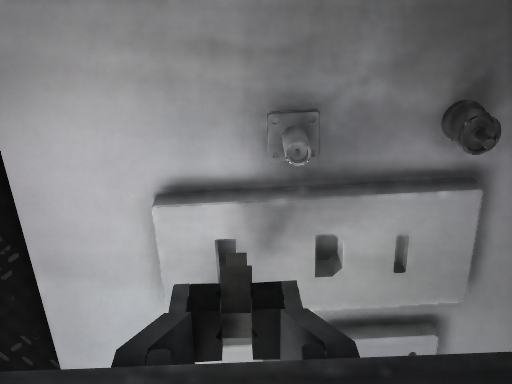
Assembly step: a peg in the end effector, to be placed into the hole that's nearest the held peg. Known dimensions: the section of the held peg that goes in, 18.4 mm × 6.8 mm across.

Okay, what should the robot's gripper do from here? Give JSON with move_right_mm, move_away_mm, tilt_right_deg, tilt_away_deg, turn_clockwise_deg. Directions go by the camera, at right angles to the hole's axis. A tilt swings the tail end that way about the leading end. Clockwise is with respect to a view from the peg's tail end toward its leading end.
{"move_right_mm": -3.7, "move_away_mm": 3.5, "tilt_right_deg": 0, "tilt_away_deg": -1, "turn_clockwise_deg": -2}
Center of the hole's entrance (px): (226, 261)
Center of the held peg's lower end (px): (237, 274)
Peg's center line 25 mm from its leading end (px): (236, 324)
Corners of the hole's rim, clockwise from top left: (214, 239), (235, 238), (238, 283), (218, 284)
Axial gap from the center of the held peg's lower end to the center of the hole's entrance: 13.0 mm
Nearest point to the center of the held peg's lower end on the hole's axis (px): (226, 283)
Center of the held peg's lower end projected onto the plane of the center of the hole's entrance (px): (237, 254)
